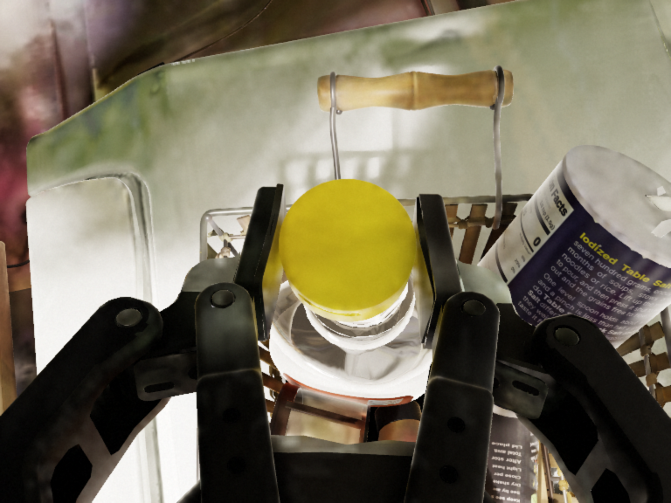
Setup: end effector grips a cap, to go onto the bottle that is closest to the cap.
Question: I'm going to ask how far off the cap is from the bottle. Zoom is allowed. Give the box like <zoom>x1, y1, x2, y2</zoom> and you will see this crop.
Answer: <zoom>210, 130, 450, 370</zoom>
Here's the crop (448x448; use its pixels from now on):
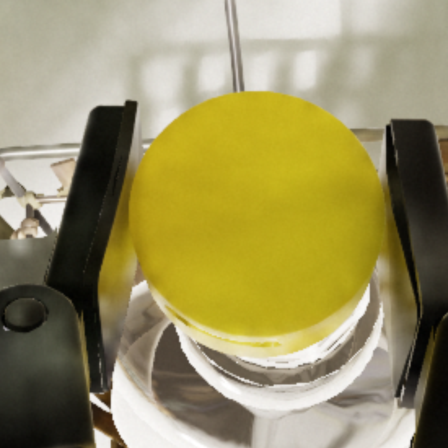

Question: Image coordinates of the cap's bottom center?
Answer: (257, 240)

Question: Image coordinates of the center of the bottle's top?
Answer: (282, 261)

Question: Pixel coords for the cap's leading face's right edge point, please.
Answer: (376, 240)

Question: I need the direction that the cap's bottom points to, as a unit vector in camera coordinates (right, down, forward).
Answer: [0.02, 0.28, 0.96]

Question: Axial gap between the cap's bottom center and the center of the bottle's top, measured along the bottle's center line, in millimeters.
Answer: Unclear from nearly end-on: probably 0 to 18 mm. A side view would help.

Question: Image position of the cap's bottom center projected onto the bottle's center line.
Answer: (284, 241)

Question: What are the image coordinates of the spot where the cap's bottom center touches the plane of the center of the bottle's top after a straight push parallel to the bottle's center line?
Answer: (256, 260)

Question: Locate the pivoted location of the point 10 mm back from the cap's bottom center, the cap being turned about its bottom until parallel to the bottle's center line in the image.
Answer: (257, 221)

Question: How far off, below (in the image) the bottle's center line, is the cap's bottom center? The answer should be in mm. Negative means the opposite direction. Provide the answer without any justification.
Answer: 0
